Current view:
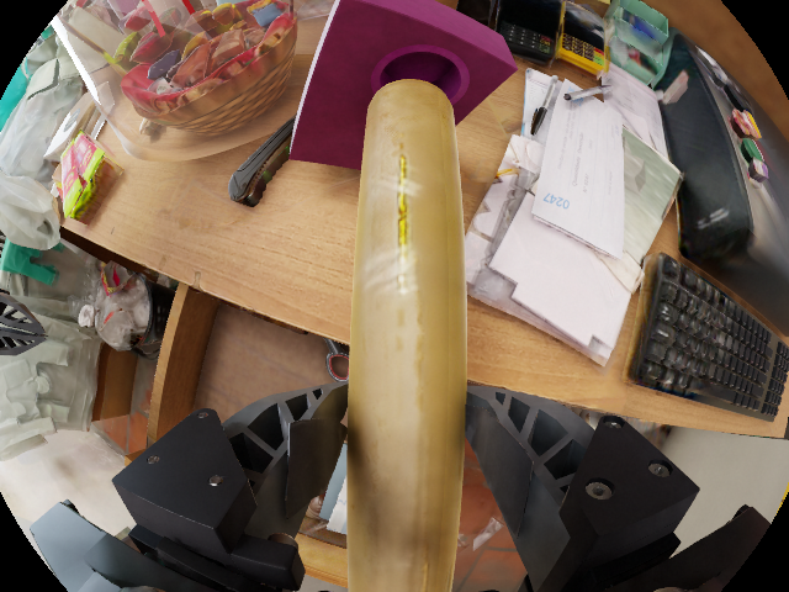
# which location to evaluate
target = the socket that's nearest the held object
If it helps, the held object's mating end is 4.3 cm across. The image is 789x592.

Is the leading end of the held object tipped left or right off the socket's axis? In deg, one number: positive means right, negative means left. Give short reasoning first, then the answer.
Leading end at (410, 108)
50 mm back along its center line: (410, 187)
If it were straight, that would be at (416, 190)
The difference has a component of 5.8 px left
At about 2.32 px/mm, that's 5.8 / 2.32 = 2.5 mm
Its tail end leans asin(2.5 / 50) = 3° that way, so its leading end points right
Answer: 3

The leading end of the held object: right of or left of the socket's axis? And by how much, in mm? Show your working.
Leading end at (410, 108), socket at (420, 82)
Gap along the axis ≈ 21.7 mm
Pushed straight in, it lands at (408, 82)
Its miss has a component of 12.3 px left
Scale that way ≈ 1.82 px/mm
Offset = 12.3 / 1.82 = 6.8 mm
Answer: Left, 6.8 mm

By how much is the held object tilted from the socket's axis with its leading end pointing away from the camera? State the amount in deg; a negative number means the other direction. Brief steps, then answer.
Leading end at (410, 108)
50 mm back along its center line: (410, 187)
If it were straight, that would be at (416, 190)
The difference has a component of 3.1 px toward the camera
At about 1.1 px/mm, that's 3.1 / 1.1 = 2.8 mm
Its tail end leans asin(2.8 / 50) = 3° that way, so its leading end points away from the camera
Answer: 3

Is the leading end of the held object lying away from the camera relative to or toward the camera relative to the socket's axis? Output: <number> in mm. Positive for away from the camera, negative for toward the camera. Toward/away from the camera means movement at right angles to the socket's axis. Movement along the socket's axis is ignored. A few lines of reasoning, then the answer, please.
Leading end at (410, 108), socket at (420, 82)
Gap along the axis ≈ 21.7 mm
Pushed straight in, it lands at (408, 82)
Its miss has a component of 1.3 px toward the camera
Scale that way ≈ 1.27 px/mm
Offset = 1.3 / 1.27 = 1.0 mm
Answer: -1.0
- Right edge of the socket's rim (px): (461, 81)
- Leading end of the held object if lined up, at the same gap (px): (423, 108)
